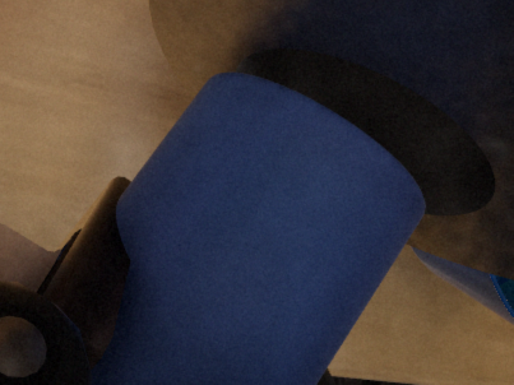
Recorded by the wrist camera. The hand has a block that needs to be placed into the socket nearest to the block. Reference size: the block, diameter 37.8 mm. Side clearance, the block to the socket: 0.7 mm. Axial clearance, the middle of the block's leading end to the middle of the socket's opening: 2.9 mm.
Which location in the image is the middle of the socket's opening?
(339, 140)
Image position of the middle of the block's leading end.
(304, 144)
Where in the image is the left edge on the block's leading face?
(210, 87)
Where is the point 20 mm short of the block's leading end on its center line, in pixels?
(233, 246)
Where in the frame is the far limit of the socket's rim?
(314, 171)
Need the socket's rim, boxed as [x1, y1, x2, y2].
[234, 48, 494, 215]
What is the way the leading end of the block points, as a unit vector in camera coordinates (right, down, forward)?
[0.59, -0.80, 0.11]
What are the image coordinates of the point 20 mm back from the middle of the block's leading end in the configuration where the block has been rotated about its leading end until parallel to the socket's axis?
(235, 247)
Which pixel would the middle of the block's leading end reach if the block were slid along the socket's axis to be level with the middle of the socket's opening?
(313, 130)
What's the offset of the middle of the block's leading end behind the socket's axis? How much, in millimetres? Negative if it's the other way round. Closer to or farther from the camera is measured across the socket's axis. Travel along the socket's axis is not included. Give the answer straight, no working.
1.9
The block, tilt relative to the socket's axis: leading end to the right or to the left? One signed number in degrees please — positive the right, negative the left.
1
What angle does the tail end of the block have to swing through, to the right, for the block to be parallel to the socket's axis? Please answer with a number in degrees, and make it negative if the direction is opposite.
1
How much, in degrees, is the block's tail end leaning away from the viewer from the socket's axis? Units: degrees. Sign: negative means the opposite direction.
5
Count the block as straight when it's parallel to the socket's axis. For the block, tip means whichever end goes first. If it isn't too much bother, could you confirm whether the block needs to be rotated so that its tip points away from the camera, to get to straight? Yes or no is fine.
Yes
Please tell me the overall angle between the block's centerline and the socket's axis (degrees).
5
